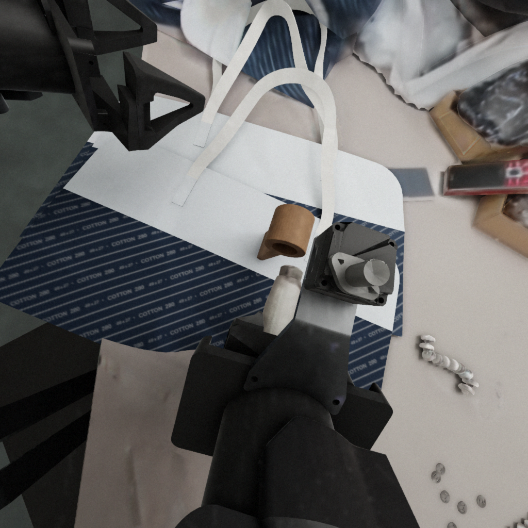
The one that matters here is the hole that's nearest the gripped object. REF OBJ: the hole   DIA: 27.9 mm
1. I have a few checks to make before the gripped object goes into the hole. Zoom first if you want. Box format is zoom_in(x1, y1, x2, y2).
zoom_in(220, 200, 380, 360)
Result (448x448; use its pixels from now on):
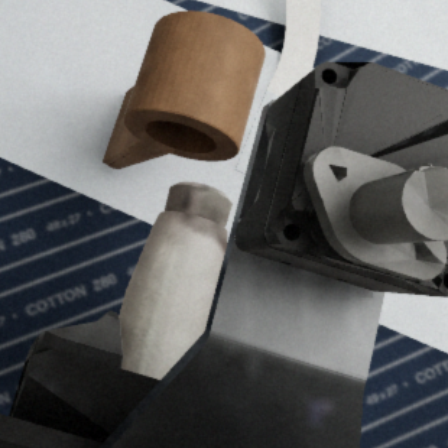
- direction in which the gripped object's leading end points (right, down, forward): [0.29, -0.92, 0.27]
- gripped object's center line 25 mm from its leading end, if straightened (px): (182, 259)
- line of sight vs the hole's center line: 70.1°
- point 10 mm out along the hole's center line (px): (172, 162)
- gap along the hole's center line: 19.3 mm
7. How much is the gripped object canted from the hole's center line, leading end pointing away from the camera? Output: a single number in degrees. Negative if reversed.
1.3
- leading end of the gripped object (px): (202, 191)
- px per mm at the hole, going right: 2.7
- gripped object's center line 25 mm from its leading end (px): (183, 259)
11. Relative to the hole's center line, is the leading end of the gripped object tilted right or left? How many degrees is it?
0.6° left
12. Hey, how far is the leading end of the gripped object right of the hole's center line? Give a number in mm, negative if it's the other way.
13.1
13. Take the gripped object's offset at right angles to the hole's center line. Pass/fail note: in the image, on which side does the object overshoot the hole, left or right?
Right
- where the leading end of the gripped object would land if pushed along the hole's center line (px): (216, 141)
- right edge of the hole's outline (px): (216, 148)
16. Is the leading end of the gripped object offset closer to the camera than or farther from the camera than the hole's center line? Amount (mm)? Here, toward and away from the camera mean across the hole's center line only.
6.5 mm closer
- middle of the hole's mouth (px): (180, 137)
